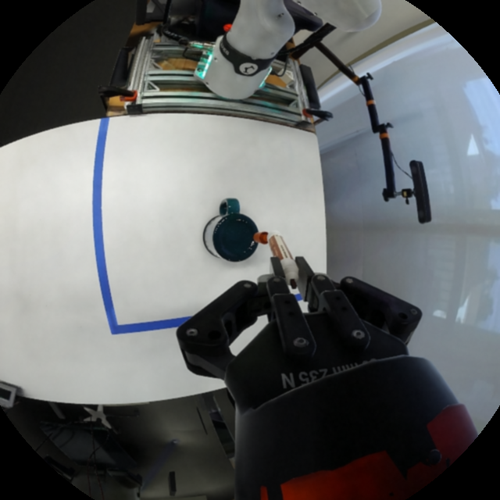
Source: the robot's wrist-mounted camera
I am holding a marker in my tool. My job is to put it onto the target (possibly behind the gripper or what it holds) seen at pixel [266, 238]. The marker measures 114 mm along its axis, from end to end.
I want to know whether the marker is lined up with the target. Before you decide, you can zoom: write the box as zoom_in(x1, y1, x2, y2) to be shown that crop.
zoom_in(230, 200, 330, 300)
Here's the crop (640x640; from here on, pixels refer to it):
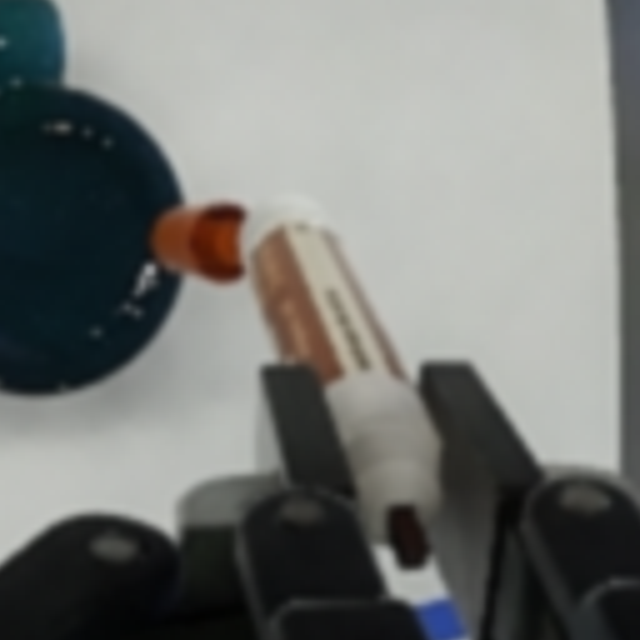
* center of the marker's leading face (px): [285, 238]
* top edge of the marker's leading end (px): [290, 193]
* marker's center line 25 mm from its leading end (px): [304, 284]
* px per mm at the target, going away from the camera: 4.1
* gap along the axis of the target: 33.9 mm
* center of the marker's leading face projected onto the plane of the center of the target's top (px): [205, 234]

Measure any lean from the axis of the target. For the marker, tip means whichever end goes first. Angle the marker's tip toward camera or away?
toward

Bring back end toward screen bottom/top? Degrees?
Toward screen top, 18°

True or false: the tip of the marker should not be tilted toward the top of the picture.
True

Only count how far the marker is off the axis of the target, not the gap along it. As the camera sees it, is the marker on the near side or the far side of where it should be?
the near side

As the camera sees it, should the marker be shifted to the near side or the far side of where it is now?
the far side
